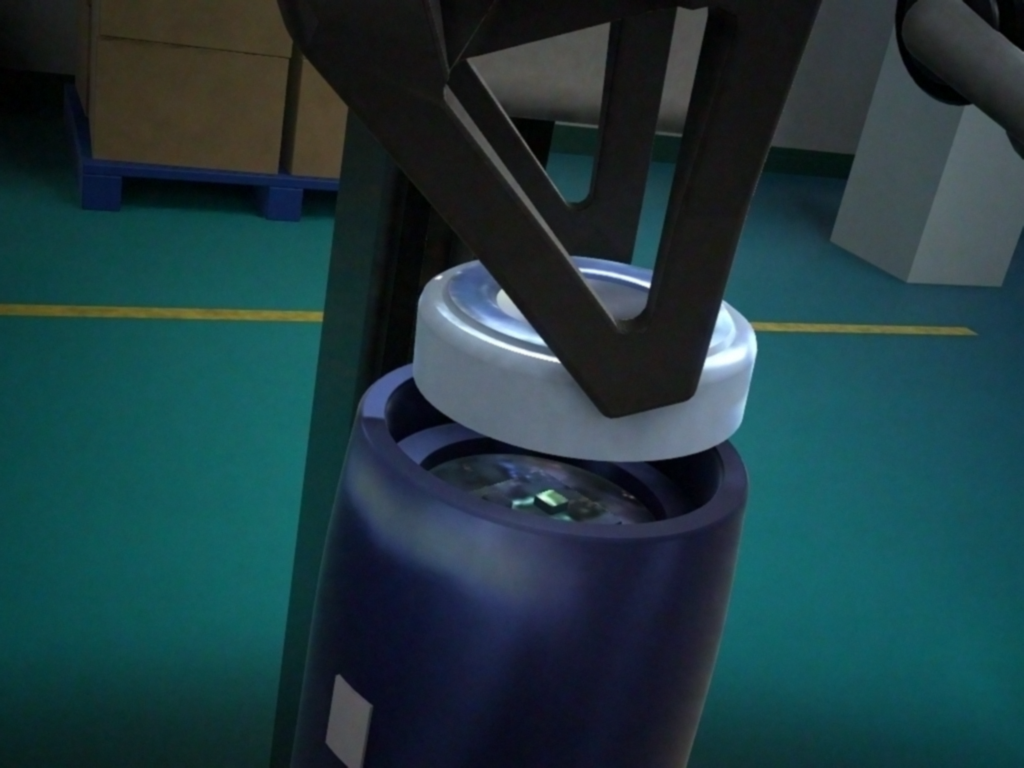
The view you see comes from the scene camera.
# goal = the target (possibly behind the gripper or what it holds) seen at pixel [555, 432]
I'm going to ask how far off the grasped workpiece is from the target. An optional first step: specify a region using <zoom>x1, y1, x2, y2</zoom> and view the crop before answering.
<zoom>330, 80, 910, 660</zoom>
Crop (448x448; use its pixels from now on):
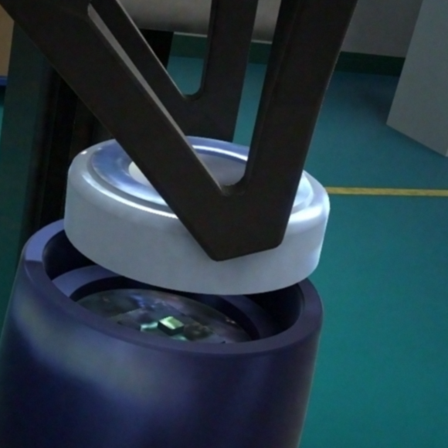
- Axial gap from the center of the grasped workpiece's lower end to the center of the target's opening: 9.5 mm
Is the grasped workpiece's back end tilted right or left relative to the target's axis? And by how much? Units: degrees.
Left, 4°
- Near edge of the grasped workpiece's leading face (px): [179, 290]
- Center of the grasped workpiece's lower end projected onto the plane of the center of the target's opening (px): [183, 269]
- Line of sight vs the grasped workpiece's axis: 67°
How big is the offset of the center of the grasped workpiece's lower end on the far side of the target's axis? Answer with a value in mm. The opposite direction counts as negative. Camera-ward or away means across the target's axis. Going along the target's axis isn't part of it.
+3.0
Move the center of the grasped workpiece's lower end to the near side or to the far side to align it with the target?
Near side
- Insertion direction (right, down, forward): [-0.18, 0.90, 0.39]
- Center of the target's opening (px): [174, 272]
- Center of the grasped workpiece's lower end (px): [191, 233]
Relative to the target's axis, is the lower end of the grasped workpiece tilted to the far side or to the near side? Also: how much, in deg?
Far side, 1°
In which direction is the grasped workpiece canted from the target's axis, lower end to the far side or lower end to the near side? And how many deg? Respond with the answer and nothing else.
Far side, 1°
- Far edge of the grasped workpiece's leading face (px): [200, 189]
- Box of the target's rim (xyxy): [44, 218, 304, 341]
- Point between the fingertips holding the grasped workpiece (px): [223, 196]
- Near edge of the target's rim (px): [159, 335]
